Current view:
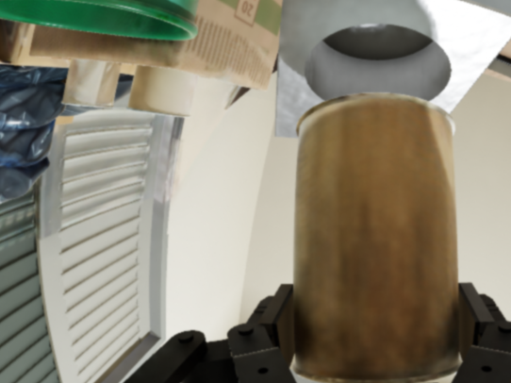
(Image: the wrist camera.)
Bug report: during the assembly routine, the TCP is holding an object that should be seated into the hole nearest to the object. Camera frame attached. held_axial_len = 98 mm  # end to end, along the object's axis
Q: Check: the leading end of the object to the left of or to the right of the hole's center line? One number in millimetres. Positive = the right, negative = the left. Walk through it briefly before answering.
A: Leading end at (375, 129), hole at (377, 74)
Gap along the axis ≈ 30.3 mm
Pushed straight in, it lands at (376, 75)
Its miss has a component of 1.8 px to the left
Scale that way ≈ 2.19 px/mm
Offset = 1.8 / 2.19 = 0.8 mm
So: -0.8

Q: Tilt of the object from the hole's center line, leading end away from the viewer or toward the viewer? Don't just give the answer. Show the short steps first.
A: If it were straight, the object would be seen about 58° from end-on
It's seen about 66° from end-on
Its back end leans 66 - 58 = 8° away from the viewer, so its leading end points toward the viewer
So: toward
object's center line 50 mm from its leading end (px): (377, 246)
